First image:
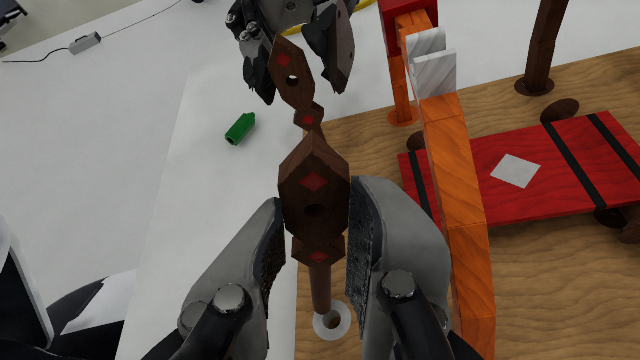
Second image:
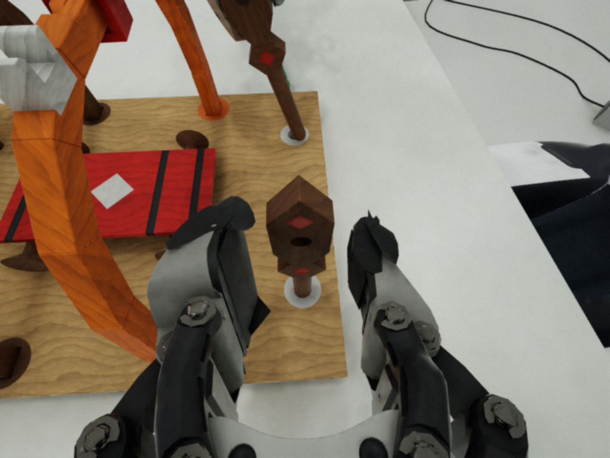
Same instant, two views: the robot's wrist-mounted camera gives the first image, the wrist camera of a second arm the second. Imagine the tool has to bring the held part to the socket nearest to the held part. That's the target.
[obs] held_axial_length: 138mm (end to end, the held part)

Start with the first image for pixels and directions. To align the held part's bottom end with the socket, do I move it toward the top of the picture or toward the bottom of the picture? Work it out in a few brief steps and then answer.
Bottom at [322, 307], socket at [331, 319]
Gap along the axis ≈ 3.4 mm
Pushed straight in, it lands at [323, 309]
Its miss has a component of 10.4 px toward the top of the picture
Scale that way ≈ 1.67 px/mm
Offset = 10.4 / 1.67 = 6.2 mm
=> Down

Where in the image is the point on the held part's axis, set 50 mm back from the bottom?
[319, 270]

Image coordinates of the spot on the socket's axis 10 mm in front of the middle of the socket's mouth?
[326, 313]

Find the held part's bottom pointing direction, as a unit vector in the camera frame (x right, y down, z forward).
[0.03, 0.65, 0.76]

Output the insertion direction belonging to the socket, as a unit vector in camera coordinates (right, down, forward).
[0.29, 0.62, 0.73]

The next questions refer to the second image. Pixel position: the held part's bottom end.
[300, 136]

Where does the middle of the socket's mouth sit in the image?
[294, 134]

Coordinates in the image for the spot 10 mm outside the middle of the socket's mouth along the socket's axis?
[294, 125]

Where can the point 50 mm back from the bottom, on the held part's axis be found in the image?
[280, 85]

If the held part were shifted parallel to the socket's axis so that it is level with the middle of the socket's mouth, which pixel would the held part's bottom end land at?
[300, 139]

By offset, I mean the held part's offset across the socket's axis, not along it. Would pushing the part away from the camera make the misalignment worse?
No

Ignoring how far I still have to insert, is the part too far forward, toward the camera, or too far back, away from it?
It's too far forward.
